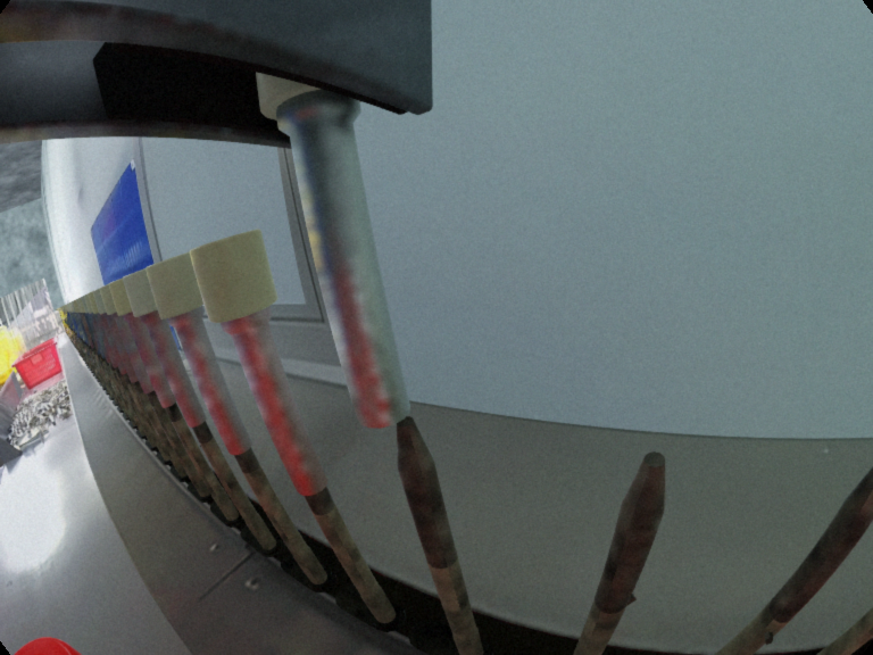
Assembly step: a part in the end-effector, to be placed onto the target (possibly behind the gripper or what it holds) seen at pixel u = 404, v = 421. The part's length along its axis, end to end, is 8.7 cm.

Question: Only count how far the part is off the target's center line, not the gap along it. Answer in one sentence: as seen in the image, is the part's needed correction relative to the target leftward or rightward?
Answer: Its needed correction is rightward.
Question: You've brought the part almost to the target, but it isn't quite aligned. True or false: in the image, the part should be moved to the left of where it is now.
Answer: False
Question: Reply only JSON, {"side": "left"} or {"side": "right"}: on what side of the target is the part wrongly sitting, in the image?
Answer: {"side": "left"}
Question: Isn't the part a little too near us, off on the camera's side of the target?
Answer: No
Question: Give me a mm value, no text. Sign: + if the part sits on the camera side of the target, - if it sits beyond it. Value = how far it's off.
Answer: -3.0
